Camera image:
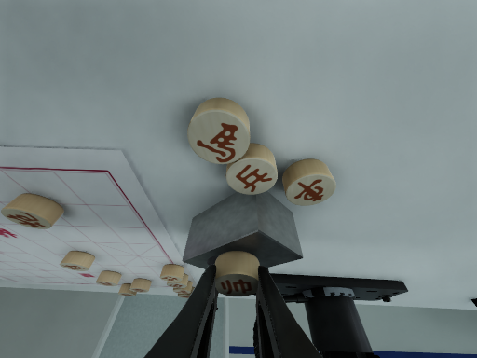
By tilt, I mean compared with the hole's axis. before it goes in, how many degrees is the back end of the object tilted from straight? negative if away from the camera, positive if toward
+10°
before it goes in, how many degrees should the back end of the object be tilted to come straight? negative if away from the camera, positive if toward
-10°
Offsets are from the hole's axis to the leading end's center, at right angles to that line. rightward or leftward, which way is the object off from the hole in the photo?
rightward
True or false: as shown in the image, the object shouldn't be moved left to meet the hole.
False
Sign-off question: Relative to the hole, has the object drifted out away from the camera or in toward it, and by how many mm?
In toward the camera, 13.7 mm
